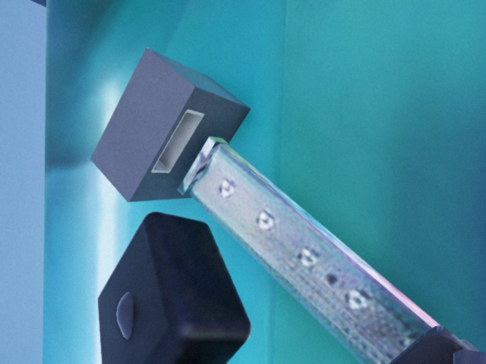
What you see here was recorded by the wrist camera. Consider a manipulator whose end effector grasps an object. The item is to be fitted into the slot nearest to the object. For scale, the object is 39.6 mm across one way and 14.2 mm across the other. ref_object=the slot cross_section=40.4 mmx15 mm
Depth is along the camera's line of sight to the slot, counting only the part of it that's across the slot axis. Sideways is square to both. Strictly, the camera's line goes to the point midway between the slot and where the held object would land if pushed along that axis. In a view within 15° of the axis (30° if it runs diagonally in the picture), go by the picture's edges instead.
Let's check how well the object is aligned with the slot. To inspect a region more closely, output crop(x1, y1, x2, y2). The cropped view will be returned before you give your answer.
crop(110, 94, 380, 364)
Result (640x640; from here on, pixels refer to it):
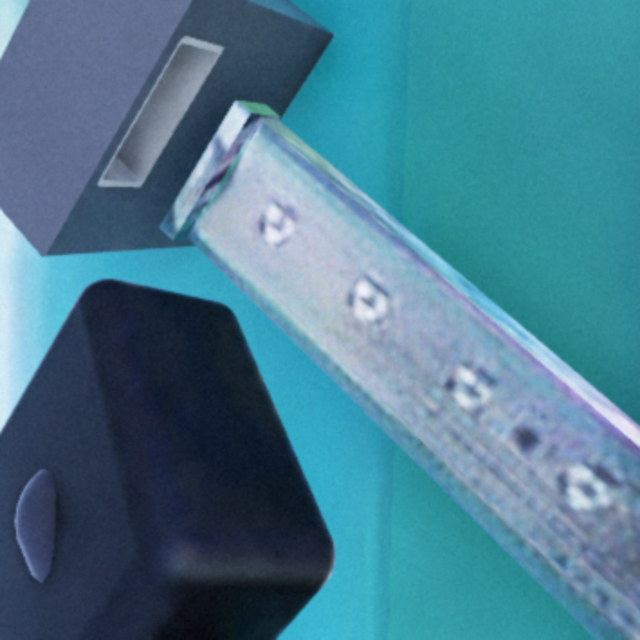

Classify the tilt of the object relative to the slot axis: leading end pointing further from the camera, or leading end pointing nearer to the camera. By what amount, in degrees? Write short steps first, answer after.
If it were straight, the object would be seen about 60° from end-on
It's seen about 61° from end-on
Its tail end leans 61 - 60 = 1° further from the camera, so its leading end points nearer to the camera
Answer: 1 degree nearer

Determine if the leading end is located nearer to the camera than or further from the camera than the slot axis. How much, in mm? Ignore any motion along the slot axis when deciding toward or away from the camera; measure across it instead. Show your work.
Leading end at (211, 166), slot at (160, 116)
Gap along the axis ≈ 13.6 mm
Pushed straight in, it lands at (178, 135)
Its miss has a component of 25.7 px further from the camera
Scale that way ≈ 2.22 px/mm
Offset = 25.7 / 2.22 = 11.6 mm
Answer: 11.6 mm further

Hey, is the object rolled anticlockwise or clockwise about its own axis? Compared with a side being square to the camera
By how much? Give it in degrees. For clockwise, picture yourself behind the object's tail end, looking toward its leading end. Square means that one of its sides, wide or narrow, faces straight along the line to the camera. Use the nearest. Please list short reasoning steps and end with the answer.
Across its leading end, its midline runs from (174, 226) to (250, 102)
Square to the camera, that would run from (158, 223) to (264, 109)
So it's rolled about 23° anticlockwise
Answer: 23 degrees anticlockwise

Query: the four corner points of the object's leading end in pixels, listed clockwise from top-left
(233, 99), (265, 104), (191, 225), (157, 227)

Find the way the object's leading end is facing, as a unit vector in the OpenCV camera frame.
[-0.70, -0.62, 0.37]
